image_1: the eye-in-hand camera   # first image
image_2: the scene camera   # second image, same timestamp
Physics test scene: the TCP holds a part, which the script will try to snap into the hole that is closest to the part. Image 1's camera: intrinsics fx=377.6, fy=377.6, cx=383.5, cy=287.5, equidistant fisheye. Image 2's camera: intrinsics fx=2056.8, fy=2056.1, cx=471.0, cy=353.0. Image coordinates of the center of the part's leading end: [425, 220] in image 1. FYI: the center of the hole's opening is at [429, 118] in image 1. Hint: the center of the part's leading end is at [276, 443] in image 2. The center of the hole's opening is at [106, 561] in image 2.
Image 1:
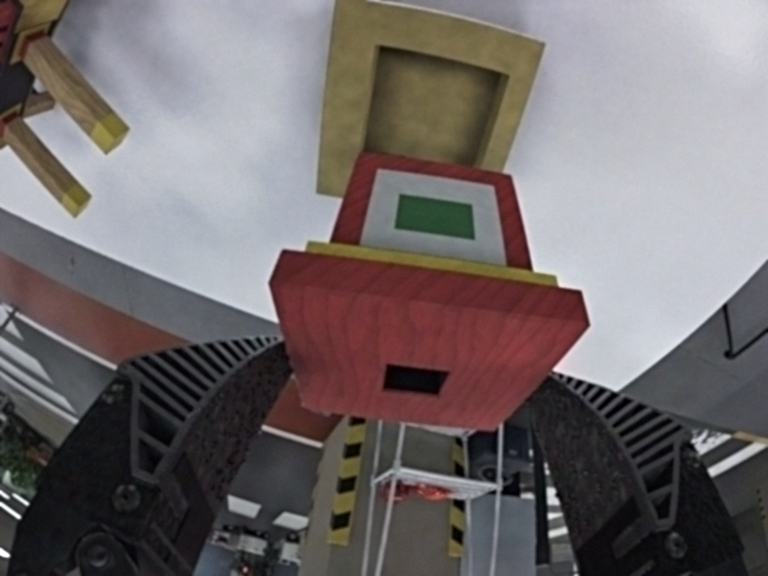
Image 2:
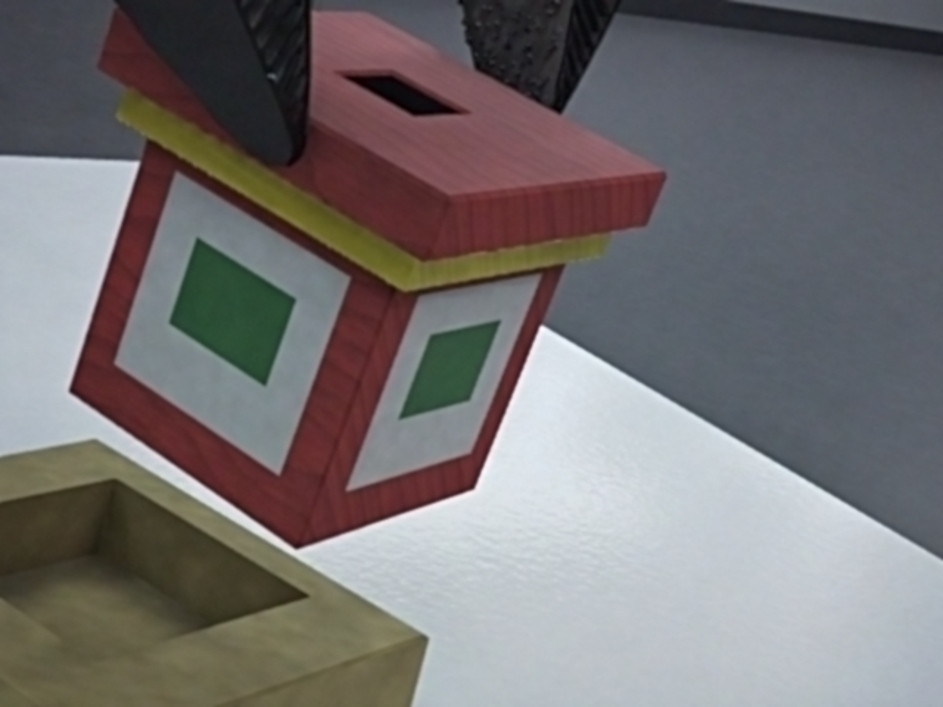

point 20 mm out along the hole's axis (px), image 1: [429, 133]
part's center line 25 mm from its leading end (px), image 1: [422, 267]
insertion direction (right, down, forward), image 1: [0.12, -0.69, 0.72]
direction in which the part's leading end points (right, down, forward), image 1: [0.12, -0.77, 0.63]
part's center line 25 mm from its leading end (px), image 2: [321, 320]
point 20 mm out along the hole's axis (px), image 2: [126, 464]
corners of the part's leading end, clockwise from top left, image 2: [65, 392], [260, 353], [475, 492], [296, 553]
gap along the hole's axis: 36.2 mm
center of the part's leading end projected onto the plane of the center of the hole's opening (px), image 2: [234, 623]
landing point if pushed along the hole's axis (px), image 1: [427, 178]

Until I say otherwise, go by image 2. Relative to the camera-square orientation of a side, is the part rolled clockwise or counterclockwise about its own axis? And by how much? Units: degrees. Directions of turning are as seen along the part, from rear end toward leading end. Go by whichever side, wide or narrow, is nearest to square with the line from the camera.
32° clockwise

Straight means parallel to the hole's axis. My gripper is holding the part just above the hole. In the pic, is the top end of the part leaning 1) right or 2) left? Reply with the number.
1

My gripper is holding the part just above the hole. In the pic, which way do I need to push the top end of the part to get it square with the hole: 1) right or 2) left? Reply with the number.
2

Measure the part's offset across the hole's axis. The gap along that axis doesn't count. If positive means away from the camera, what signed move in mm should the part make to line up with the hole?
+14.7 mm

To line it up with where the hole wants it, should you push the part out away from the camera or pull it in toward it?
Push out

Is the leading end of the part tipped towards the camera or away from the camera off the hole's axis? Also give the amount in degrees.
4° away

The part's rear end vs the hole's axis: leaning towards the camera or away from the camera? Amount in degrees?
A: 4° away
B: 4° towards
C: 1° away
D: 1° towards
B

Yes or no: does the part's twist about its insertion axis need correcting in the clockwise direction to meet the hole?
Yes

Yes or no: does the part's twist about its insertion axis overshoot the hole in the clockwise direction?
No

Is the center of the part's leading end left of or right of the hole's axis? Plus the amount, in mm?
25.5 mm right

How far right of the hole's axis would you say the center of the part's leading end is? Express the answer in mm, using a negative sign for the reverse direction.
+25.5
